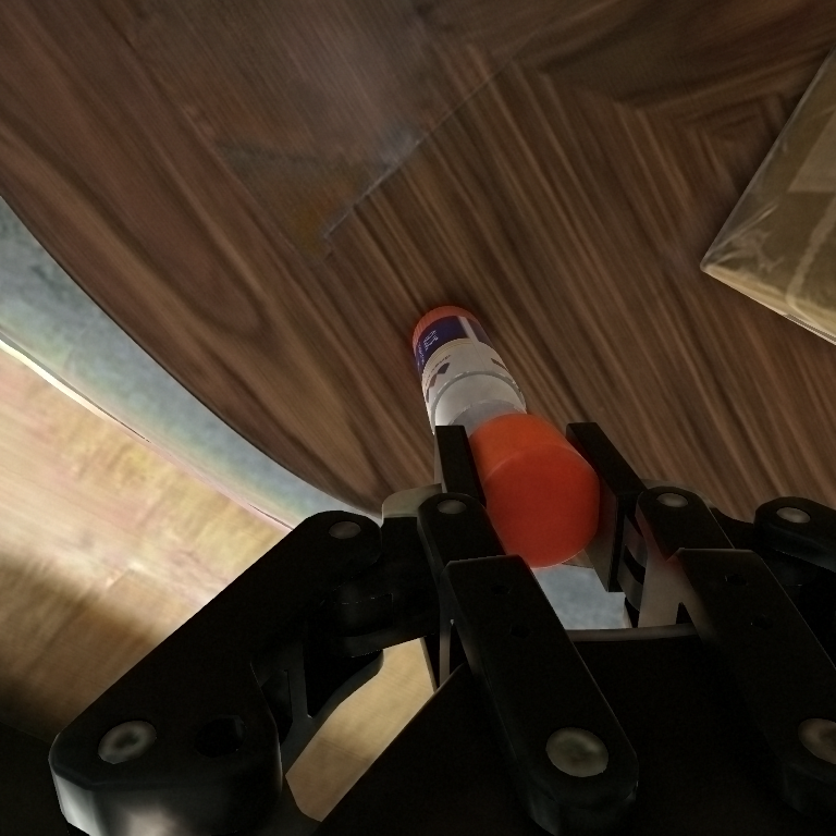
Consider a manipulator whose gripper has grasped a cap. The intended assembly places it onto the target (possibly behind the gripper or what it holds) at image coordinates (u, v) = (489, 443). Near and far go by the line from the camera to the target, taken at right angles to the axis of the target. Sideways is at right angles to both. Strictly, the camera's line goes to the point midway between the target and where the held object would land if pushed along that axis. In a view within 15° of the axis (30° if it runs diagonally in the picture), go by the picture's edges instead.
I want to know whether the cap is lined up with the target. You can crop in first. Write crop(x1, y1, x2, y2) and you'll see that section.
crop(380, 400, 610, 630)
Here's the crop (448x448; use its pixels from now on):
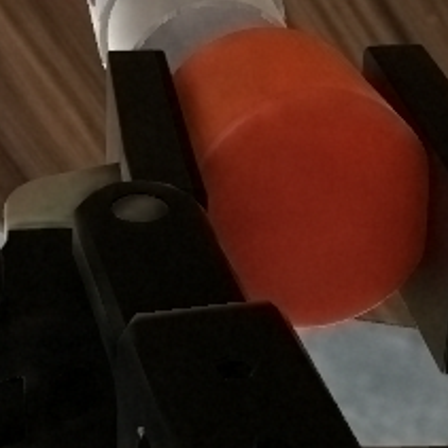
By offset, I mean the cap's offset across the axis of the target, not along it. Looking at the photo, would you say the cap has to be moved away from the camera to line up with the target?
No
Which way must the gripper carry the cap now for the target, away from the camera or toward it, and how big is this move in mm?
Toward the camera, 2 mm.
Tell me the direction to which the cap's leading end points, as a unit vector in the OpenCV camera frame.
[-0.08, -0.25, 0.96]
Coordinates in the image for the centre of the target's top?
[213, 85]
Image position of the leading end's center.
[262, 134]
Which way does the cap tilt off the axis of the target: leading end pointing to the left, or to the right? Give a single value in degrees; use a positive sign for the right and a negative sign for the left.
-3
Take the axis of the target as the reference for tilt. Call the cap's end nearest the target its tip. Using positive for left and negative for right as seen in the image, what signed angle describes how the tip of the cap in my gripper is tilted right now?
3°
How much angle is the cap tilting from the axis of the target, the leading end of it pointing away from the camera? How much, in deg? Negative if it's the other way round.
6
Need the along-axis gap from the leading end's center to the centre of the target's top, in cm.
1.4
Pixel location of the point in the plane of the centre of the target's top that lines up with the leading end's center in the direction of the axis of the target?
[241, 87]
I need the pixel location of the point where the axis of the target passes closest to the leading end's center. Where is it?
[232, 133]
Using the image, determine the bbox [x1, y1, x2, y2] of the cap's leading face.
[150, 26, 372, 238]
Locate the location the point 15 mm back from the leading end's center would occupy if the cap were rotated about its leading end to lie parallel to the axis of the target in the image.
[288, 193]
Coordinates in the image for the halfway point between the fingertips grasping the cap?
[260, 121]
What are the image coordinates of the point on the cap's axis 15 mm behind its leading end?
[290, 178]
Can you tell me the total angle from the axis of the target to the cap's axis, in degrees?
7
